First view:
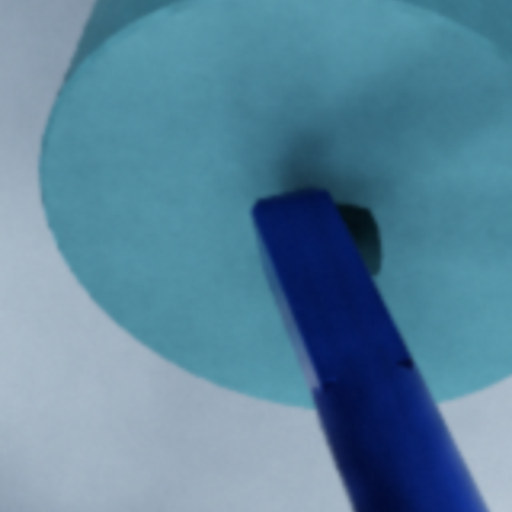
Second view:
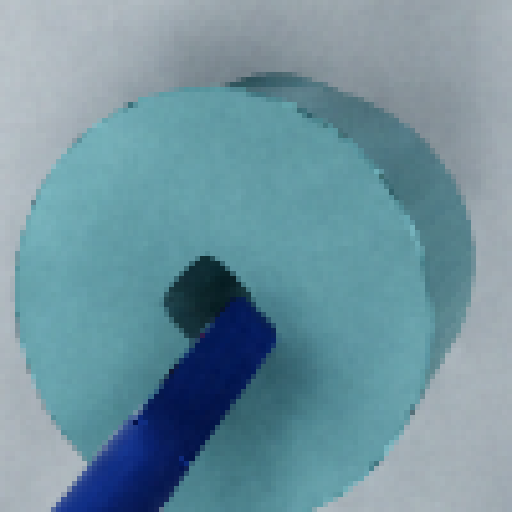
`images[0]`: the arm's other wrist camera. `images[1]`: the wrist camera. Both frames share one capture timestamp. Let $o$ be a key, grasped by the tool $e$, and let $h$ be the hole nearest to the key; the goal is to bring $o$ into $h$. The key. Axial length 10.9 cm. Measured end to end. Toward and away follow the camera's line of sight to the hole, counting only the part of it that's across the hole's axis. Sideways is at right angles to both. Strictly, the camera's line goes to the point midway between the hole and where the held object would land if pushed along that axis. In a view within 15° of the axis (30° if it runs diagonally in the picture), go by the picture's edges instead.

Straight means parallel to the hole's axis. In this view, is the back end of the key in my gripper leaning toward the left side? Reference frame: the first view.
No
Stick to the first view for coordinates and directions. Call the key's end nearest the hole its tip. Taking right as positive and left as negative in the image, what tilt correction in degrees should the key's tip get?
19°
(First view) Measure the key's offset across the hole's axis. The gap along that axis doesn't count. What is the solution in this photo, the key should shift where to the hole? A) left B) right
B
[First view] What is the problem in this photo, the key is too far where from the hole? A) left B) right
A
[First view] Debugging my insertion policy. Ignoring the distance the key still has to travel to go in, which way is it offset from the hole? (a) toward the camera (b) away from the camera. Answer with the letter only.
a
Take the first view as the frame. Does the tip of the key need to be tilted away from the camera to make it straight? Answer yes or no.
no
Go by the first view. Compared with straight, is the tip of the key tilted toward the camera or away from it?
The tip is tilted 14° away from the camera.
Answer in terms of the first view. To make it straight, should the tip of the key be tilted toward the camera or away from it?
The tip should be tilted 14° toward the camera.
